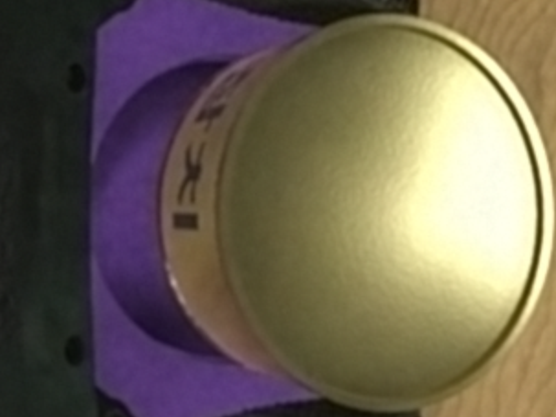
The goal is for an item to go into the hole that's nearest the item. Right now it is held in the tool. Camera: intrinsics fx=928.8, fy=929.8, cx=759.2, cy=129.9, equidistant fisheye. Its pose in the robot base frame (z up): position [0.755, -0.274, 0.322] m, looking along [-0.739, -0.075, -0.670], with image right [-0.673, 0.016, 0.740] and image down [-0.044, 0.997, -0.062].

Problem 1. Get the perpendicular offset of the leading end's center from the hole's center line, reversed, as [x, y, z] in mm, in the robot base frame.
[8.6, -0.2, 0.0]
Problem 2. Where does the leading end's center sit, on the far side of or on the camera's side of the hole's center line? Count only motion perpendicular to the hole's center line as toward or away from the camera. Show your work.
Leading end at [311, 212], hole at [235, 209]
Gap along the axis ≈ 34.1 mm
Pushed straight in, it lands at [266, 210]
Its miss has a component of 31.5 px away from the camera
Scale that way ≈ 3.67 px/mm
Offset = 31.5 / 3.67 = 8.6 mm
Answer: far side
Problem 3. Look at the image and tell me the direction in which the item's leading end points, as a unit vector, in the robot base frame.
[0.11, 0.01, -0.99]
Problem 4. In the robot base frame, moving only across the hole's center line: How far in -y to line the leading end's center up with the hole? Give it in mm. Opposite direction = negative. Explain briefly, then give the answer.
Move down in the image ≈ 0.0 mm, along [0.03, 1.00, 0.00]
Move away from the camera ≈ -8.6 mm, along [-1.00, 0.03, 0.00]
y: 0.0 × 1.0 + -8.6 × 0.03 = -0.3 mm
Answer: 0.3
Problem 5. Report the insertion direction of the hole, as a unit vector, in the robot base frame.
[0.00, 0.00, -1.00]
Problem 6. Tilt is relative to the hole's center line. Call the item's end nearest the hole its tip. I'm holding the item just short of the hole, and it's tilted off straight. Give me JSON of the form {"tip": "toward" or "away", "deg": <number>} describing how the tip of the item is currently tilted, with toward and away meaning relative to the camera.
{"tip": "toward", "deg": 6}
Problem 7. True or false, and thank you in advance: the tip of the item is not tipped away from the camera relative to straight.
True
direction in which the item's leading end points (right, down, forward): [-0.81, 0.07, 0.59]
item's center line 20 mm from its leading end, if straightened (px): [344, 213]
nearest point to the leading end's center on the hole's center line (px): [275, 211]
